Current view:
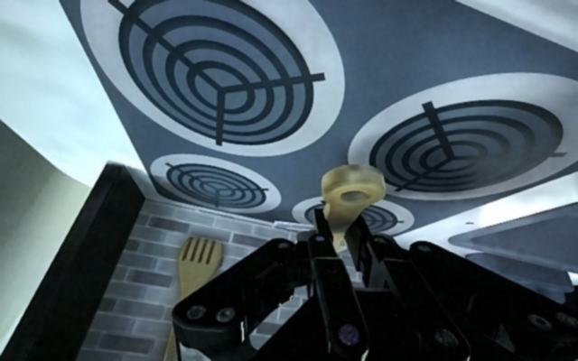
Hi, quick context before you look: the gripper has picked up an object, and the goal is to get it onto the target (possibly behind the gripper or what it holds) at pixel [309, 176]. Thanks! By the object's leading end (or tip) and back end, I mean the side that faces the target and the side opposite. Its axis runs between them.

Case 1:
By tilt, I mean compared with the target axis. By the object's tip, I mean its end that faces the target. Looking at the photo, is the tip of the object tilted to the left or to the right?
To the left.
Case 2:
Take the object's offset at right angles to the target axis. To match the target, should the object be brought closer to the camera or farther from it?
Closer
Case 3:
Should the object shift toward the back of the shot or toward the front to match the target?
Toward the front
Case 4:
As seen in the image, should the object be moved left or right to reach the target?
Left
